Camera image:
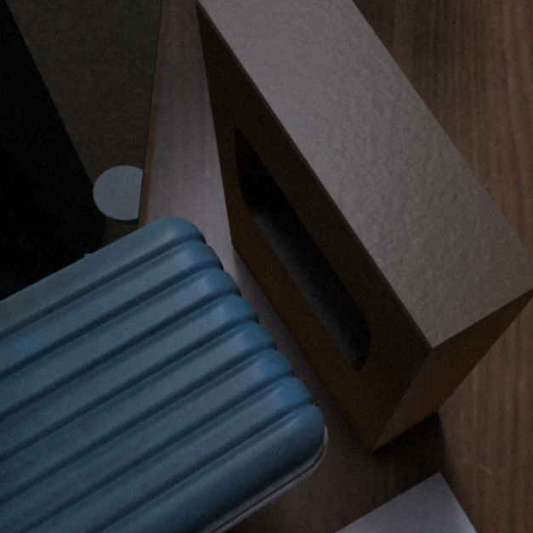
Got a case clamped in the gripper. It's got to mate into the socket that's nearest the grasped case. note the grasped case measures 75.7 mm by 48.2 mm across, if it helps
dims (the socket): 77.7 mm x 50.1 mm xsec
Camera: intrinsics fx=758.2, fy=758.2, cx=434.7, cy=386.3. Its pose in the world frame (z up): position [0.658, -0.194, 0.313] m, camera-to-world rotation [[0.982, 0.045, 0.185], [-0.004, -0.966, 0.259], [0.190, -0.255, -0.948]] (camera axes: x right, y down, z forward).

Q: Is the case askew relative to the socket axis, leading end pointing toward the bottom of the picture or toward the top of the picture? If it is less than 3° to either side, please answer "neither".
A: neither
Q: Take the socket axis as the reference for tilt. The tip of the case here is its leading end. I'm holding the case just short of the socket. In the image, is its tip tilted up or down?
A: Up
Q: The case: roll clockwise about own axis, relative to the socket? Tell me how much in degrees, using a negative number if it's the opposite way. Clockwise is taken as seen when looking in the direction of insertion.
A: 1
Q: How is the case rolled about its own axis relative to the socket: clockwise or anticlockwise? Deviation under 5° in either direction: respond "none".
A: none
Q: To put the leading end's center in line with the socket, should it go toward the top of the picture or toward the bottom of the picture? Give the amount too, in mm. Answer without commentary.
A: 16 mm up
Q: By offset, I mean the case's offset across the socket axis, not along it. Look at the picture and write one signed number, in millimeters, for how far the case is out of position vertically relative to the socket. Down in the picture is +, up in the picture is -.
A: +16 mm
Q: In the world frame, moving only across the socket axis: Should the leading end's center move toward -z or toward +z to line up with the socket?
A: -z
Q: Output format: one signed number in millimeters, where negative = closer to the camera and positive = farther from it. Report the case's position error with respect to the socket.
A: -26
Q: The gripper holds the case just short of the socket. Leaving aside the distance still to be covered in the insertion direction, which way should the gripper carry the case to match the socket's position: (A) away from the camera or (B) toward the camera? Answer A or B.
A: A
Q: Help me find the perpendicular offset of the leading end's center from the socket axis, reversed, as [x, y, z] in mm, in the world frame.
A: [-13.1, 19.5, -19.1]
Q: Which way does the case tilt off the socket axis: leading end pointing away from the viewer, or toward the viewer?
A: Toward
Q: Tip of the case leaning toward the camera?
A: Yes
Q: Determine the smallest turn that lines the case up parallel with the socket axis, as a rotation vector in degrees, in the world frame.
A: [-1, 2, -1]
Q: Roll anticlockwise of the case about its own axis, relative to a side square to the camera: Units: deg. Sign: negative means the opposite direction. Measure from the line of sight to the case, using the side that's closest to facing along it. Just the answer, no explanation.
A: 16
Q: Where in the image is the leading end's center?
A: (268, 338)
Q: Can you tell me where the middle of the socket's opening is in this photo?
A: (300, 258)
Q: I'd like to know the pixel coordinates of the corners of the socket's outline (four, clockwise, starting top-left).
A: (230, 114), (375, 332), (359, 380), (240, 199)
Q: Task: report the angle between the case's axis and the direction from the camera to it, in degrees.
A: 83
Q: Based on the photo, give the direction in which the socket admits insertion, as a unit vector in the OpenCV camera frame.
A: [0.81, -0.50, 0.30]
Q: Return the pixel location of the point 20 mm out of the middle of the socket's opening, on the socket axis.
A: (243, 287)
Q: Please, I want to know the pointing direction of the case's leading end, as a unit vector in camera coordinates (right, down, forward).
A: [0.81, -0.53, 0.26]
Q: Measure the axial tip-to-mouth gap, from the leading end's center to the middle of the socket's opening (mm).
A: 25
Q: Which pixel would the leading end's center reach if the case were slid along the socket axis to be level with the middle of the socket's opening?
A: (344, 296)
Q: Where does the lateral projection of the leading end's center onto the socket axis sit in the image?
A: (229, 295)
